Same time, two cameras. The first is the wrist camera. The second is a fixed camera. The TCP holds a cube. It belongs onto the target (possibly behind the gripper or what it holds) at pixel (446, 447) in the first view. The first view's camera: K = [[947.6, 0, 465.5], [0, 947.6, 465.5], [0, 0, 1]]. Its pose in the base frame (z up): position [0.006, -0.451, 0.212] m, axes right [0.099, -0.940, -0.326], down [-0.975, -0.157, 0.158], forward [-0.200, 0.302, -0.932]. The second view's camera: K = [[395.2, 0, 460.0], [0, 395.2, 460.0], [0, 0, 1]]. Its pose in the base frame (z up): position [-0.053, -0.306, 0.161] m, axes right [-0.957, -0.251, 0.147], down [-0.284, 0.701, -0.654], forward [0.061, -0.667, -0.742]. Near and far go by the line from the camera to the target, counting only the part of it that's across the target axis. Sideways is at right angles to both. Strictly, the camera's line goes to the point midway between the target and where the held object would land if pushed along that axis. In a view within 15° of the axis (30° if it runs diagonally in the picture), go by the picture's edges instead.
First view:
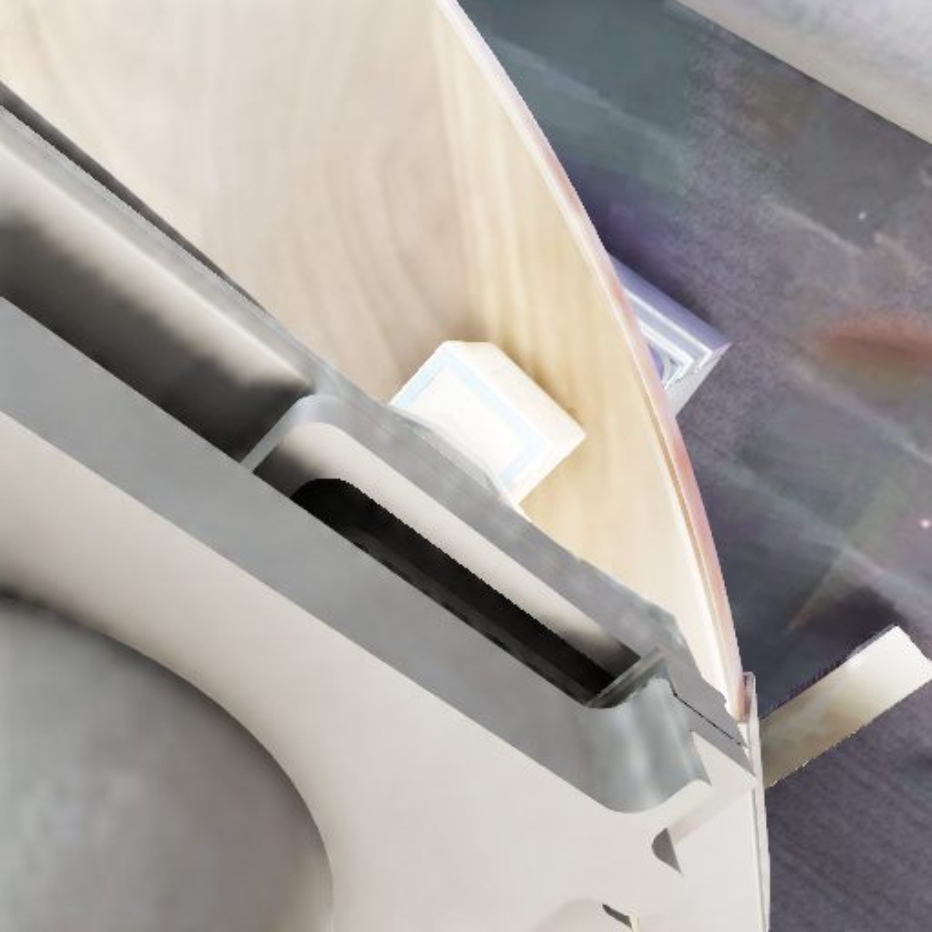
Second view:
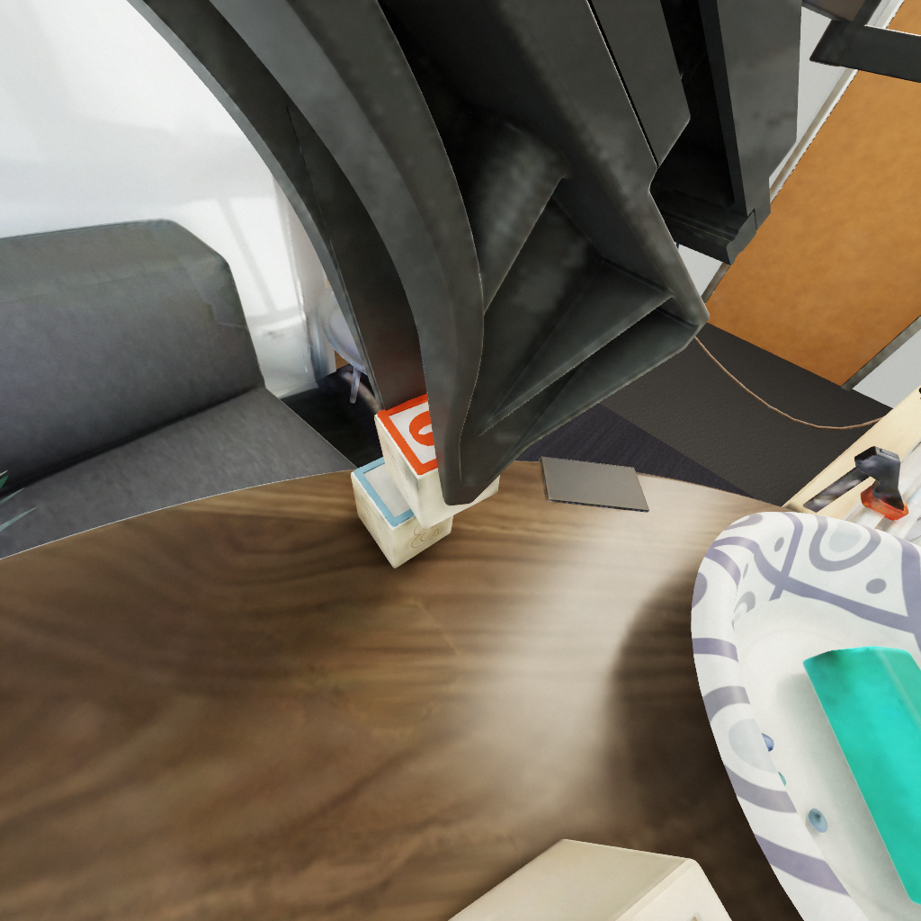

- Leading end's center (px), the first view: (439, 521)
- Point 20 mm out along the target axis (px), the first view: (405, 463)
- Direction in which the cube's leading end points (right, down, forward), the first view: [0.37, -0.06, 0.93]
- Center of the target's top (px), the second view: (403, 480)
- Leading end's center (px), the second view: (441, 481)
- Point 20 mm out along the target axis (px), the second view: (406, 443)
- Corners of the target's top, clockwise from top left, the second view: (350, 470), (413, 442), (457, 491), (392, 527)
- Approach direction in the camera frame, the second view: [-0.15, 0.65, 0.74]
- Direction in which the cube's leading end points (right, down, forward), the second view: [-0.04, 0.64, 0.77]
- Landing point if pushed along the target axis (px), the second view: (440, 488)
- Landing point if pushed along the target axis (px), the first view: (447, 516)
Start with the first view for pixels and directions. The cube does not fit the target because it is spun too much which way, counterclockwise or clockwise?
clockwise
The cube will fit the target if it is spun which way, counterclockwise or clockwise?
counterclockwise
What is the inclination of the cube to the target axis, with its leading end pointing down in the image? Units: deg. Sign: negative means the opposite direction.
+6
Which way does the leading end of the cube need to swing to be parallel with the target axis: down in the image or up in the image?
Up
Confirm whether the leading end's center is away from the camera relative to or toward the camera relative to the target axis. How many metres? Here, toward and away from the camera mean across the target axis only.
0.0063 m away
